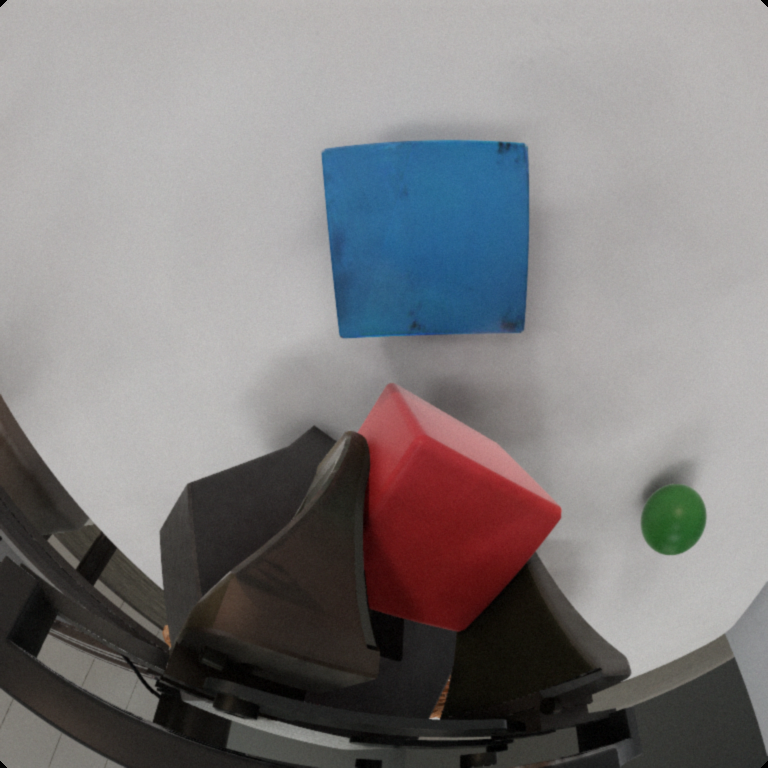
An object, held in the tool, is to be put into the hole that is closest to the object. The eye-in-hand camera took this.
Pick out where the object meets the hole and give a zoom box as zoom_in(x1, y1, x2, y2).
zoom_in(190, 328, 630, 768)
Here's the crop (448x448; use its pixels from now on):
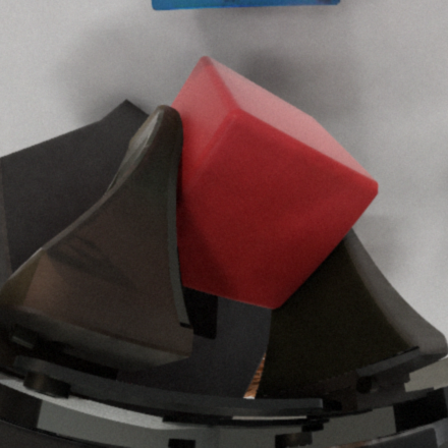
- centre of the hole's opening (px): (165, 256)
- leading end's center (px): (197, 239)
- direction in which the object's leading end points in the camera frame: [-0.53, 0.84, 0.15]
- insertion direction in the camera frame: [-0.64, 0.65, 0.40]
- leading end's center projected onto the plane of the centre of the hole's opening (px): (161, 259)
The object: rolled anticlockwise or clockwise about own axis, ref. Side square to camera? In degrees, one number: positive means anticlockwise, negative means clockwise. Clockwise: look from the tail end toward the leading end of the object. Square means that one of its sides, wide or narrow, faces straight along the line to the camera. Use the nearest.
30
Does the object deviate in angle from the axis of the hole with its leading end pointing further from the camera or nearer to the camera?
nearer
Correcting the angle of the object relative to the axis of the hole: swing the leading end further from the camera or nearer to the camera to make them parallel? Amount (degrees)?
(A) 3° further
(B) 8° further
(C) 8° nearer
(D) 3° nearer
B
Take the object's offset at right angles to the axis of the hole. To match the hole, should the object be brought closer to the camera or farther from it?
Farther
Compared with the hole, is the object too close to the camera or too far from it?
Too close
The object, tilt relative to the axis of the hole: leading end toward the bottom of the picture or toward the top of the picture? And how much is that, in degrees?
down, 17°
